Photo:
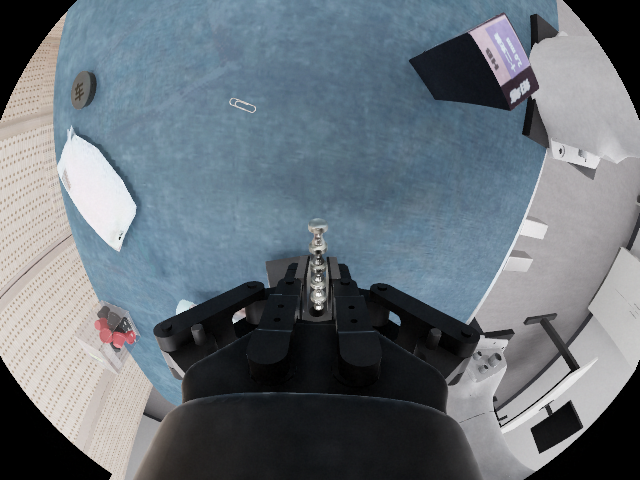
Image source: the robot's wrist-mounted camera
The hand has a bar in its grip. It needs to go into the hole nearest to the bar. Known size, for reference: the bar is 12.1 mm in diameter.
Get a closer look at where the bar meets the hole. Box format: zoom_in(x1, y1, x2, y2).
zoom_in(270, 250, 370, 350)
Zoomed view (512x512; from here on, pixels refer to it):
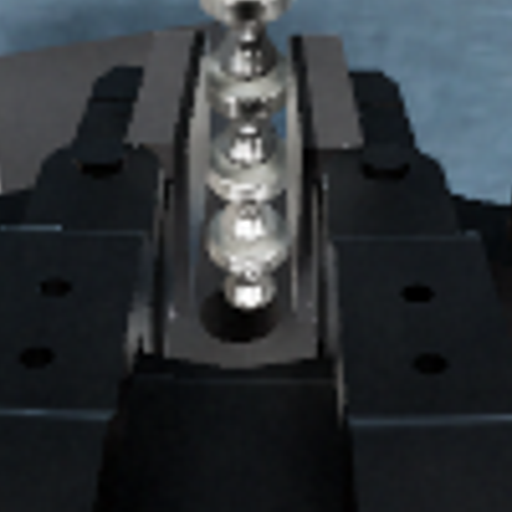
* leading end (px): (249, 294)
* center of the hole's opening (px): (239, 313)
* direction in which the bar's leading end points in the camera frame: [0.00, 0.82, 0.57]
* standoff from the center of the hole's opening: 3 mm
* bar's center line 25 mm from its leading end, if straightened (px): (247, 173)
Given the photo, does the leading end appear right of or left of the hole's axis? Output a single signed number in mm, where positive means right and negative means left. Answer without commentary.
2
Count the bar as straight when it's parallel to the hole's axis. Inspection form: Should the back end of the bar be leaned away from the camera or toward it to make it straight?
The back end should be leaned 6° away from the camera.
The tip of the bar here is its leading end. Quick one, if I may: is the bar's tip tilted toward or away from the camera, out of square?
Away
